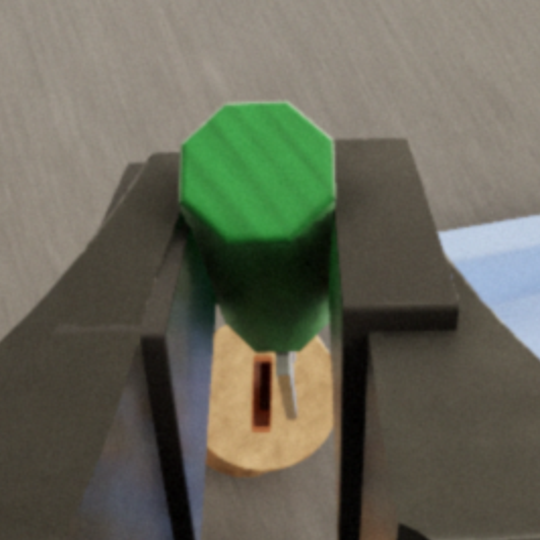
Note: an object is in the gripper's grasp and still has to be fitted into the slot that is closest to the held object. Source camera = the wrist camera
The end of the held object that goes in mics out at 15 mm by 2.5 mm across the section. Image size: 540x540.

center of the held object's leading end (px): (291, 386)
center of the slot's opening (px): (262, 394)
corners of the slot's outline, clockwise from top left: (254, 361), (271, 361), (269, 426), (252, 426)
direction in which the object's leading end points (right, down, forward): [0.05, 0.28, 0.96]
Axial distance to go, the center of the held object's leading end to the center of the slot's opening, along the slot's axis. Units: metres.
Hard to tell from nearly end-on: probably 0.015 to 0.040 m. A look from the side would help.
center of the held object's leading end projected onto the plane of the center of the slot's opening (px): (292, 377)
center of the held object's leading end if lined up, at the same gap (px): (256, 406)
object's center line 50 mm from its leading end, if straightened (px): (288, 411)
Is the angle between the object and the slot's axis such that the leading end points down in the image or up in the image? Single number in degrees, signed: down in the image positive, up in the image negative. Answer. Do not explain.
+15
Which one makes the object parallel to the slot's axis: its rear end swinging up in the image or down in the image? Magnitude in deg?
down, 15°
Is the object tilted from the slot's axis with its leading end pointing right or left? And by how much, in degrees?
right, 1°
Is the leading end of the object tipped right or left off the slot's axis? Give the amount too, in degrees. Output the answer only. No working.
right, 1°
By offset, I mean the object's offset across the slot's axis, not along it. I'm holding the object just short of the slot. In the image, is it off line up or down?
up
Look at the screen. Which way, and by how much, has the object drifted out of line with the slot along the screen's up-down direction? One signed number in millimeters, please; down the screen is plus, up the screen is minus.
-4 mm
